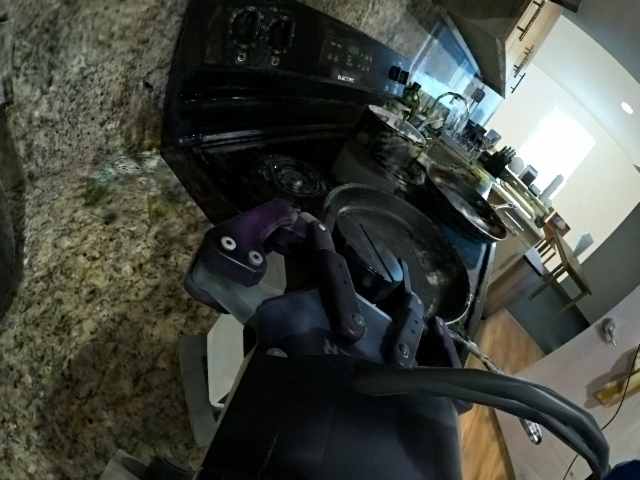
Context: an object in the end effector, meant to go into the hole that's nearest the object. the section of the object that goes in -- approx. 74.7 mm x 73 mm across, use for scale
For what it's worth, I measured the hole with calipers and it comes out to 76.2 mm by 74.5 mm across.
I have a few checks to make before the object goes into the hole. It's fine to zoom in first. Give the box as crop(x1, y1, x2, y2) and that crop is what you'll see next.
crop(160, 220, 420, 480)
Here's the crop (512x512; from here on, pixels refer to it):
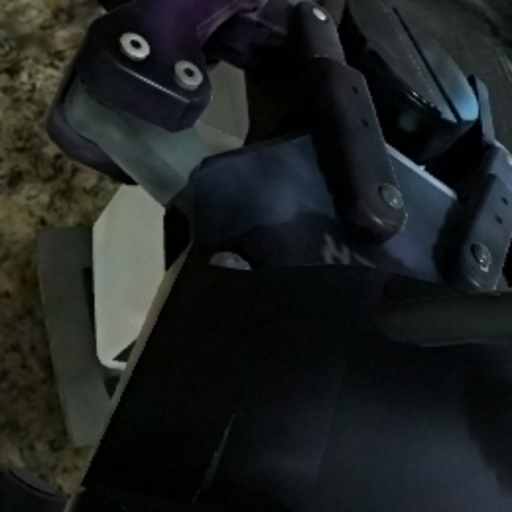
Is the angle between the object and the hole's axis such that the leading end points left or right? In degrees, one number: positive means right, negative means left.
-13
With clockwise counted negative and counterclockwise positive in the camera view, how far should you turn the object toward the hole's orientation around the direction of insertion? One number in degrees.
+11°
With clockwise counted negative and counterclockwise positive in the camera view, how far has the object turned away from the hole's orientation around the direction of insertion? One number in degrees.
-11°
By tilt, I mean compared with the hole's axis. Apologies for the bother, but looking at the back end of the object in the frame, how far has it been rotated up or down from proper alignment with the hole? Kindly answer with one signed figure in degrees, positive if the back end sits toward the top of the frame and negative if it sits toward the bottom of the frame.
+12°
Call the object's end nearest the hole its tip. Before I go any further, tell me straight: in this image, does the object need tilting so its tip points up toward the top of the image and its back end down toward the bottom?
Yes
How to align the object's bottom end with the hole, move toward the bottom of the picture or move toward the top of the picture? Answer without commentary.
down
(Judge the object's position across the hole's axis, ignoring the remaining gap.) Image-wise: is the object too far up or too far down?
Too far up
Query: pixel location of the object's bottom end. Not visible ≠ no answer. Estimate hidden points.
(164, 302)
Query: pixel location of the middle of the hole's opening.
(165, 316)
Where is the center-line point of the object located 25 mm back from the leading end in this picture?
(189, 280)
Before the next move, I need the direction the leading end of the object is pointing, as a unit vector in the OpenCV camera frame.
[-0.61, 0.70, 0.39]
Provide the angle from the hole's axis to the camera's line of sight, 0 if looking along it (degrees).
19
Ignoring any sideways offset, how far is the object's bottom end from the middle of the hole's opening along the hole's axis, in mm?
Can't tell exactly at this size: probably 1 to 31 mm. A closer look would help.
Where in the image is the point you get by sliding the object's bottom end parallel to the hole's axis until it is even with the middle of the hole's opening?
(158, 310)
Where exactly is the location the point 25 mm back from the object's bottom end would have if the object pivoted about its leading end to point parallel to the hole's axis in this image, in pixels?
(176, 287)
